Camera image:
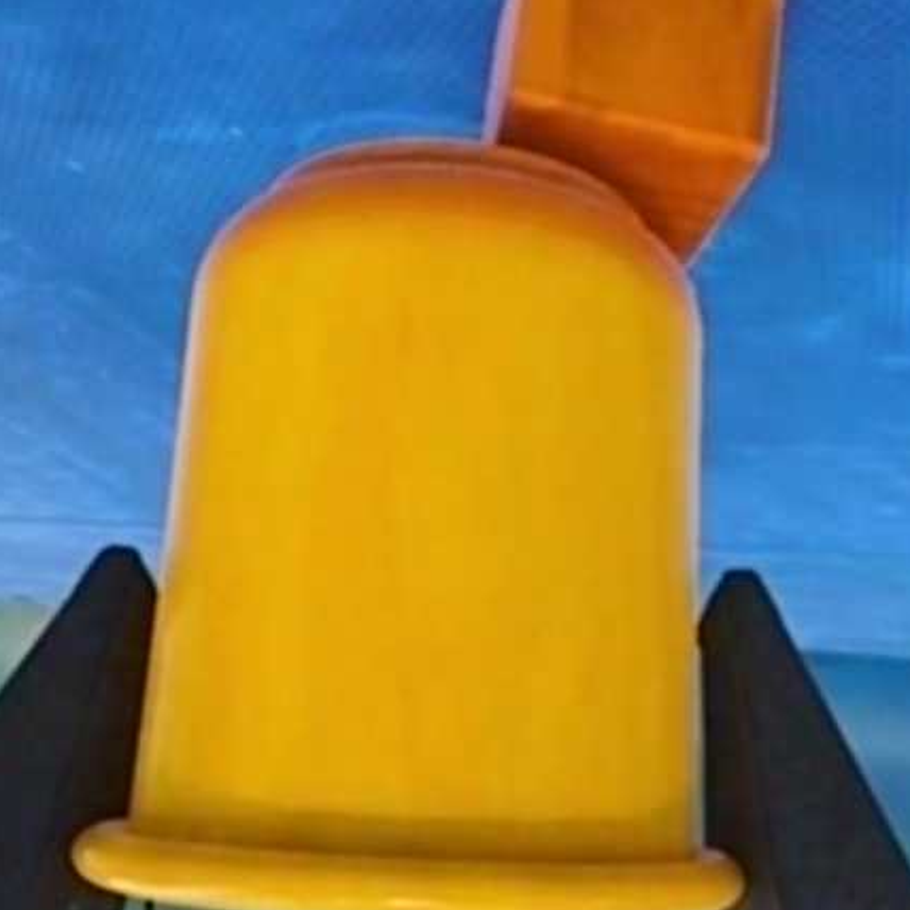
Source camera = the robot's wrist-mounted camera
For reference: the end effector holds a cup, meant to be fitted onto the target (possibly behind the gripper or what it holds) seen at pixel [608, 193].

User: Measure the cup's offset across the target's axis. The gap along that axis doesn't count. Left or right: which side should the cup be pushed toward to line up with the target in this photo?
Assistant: right
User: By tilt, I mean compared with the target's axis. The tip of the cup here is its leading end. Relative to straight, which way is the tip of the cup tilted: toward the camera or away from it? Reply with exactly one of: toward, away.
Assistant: toward
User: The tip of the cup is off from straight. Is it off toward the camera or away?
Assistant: toward
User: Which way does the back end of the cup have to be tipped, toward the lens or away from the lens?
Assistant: Toward the lens
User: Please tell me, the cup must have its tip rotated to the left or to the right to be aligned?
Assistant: To the right.
